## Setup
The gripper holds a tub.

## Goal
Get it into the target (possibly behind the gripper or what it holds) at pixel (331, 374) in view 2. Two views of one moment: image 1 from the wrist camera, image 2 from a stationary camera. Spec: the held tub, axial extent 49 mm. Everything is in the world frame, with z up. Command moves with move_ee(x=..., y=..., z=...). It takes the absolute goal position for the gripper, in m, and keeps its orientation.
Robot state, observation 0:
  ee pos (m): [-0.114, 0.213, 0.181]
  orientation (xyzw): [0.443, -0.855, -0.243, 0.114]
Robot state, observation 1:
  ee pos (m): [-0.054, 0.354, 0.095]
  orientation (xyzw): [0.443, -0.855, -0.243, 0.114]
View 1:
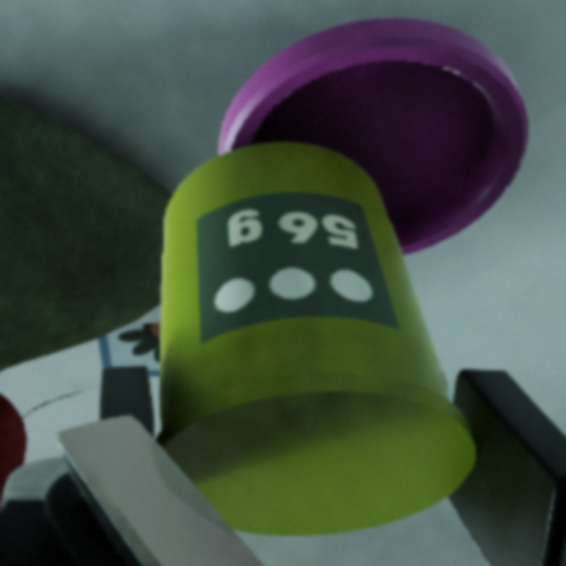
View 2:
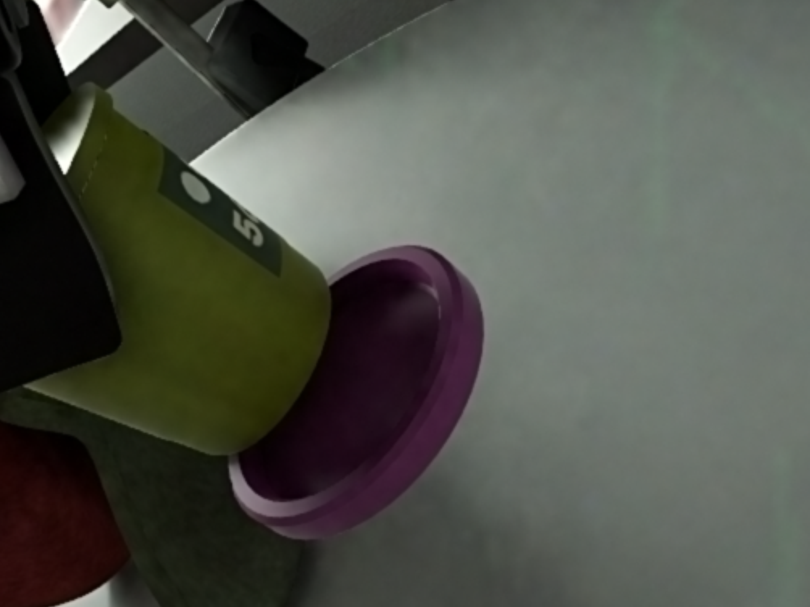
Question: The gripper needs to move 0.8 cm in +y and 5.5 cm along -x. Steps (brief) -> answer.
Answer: Now at [-0.054, 0.354, 0.095]
Move by [-0.055, 0.008, 0.000]
x: -0.054 - 0.055 = -0.109
y: 0.354 + 0.008 = 0.362
z: 0.095 + 0.000 = 0.095
Answer: move_ee(x=-0.109, y=0.362, z=0.095)
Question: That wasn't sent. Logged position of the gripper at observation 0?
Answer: [-0.114, 0.213, 0.181]
